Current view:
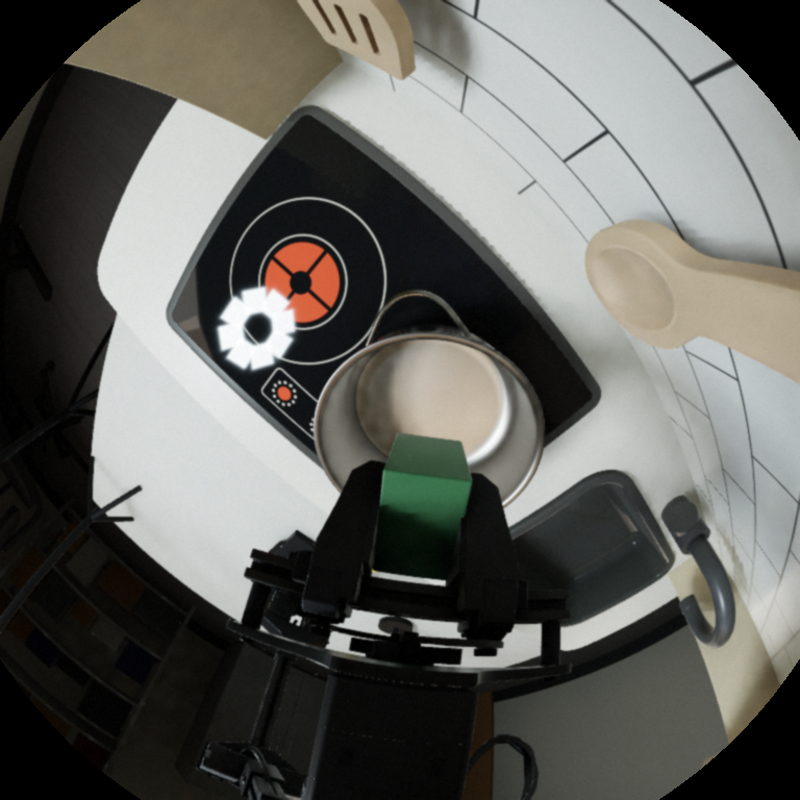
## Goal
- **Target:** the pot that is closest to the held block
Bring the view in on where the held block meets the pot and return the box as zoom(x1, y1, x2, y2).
zoom(150, 230, 600, 680)
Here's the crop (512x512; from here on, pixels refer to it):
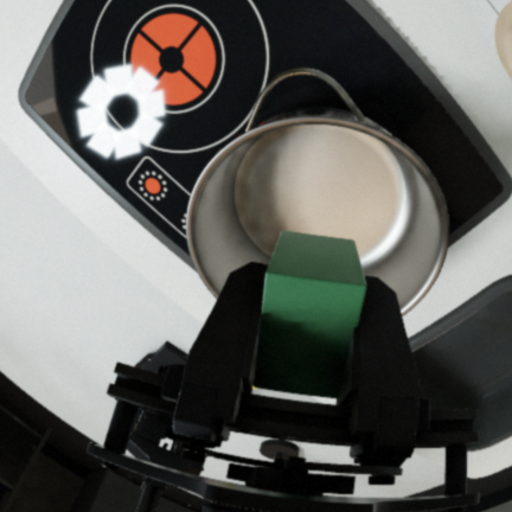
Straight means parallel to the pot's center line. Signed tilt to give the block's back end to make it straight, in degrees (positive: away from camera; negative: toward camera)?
+14°
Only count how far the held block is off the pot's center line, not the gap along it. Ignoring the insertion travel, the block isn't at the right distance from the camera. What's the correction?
Move it farther from the camera.
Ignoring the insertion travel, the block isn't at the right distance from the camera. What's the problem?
It's too close to the camera.
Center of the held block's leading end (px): (310, 285)
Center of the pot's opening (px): (315, 250)
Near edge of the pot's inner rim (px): (325, 122)
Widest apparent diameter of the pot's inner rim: 252 px
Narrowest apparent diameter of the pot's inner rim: 215 px
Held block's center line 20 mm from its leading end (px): (308, 311)
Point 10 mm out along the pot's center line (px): (314, 263)
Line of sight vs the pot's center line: 34 degrees
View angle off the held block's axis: 25 degrees
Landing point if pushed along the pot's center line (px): (315, 234)
